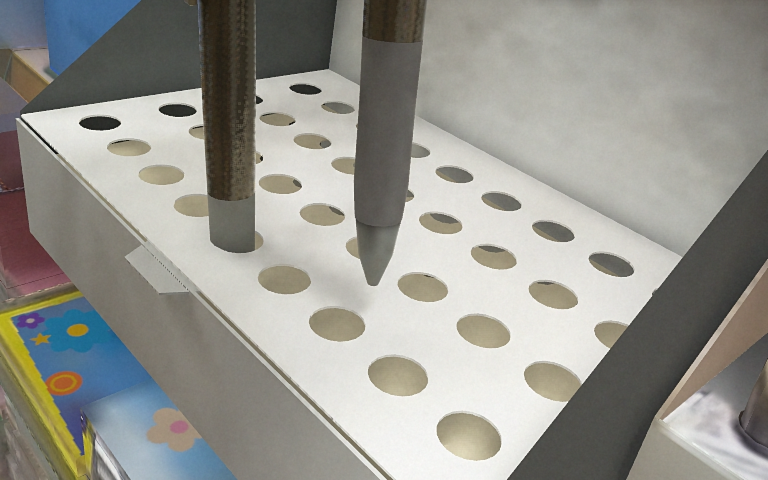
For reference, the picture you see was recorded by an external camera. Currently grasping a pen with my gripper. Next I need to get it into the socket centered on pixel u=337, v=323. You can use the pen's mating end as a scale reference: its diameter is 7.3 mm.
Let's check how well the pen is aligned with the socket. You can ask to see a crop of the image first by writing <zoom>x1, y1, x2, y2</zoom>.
<zoom>260, 120, 530, 390</zoom>
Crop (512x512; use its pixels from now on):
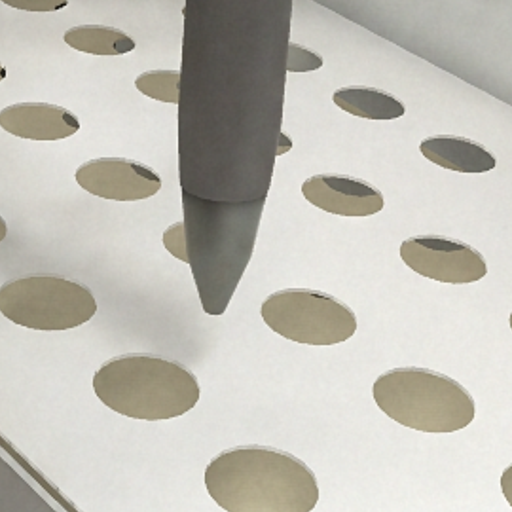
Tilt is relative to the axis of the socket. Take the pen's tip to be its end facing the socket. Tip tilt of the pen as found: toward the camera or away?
As found, the tip is tilted 6.4° toward the camera.
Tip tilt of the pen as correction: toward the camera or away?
As correction, the tip should be tilted 6.4° away from the camera.
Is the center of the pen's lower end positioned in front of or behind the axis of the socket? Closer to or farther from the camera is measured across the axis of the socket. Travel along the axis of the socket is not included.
Behind
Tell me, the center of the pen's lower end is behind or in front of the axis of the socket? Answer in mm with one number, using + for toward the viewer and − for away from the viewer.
-3.6
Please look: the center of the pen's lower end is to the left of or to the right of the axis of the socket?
Right
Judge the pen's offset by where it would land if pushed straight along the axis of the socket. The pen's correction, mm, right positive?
-6.1 mm
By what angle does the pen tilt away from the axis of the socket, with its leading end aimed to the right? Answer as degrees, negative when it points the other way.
4.0
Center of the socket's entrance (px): [146, 385]
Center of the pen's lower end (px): [214, 309]
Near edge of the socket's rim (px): [140, 420]
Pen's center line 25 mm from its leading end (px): [231, 93]
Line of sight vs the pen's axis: 62.1°
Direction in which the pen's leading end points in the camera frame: [-0.08, 0.91, 0.41]
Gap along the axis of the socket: 8.8 mm
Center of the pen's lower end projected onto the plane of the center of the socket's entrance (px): [203, 373]
